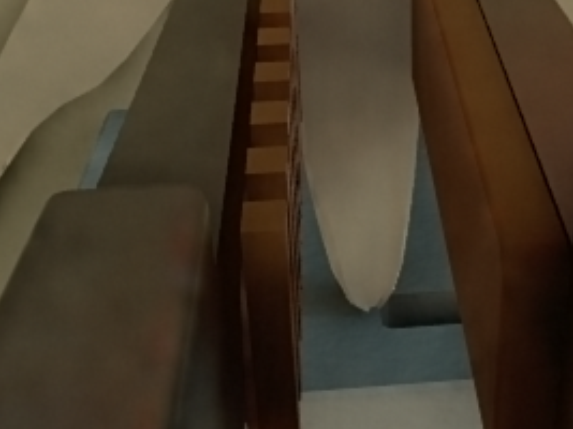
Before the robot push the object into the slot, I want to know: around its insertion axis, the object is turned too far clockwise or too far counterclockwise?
Too far counterclockwise

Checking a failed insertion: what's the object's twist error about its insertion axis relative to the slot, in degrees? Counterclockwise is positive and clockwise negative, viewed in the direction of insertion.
19°

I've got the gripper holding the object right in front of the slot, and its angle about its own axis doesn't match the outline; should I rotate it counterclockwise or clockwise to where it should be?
Rotate it 19° clockwise.

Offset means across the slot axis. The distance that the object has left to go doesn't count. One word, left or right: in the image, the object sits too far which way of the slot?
left

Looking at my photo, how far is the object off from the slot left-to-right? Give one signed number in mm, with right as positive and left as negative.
-7.3 mm
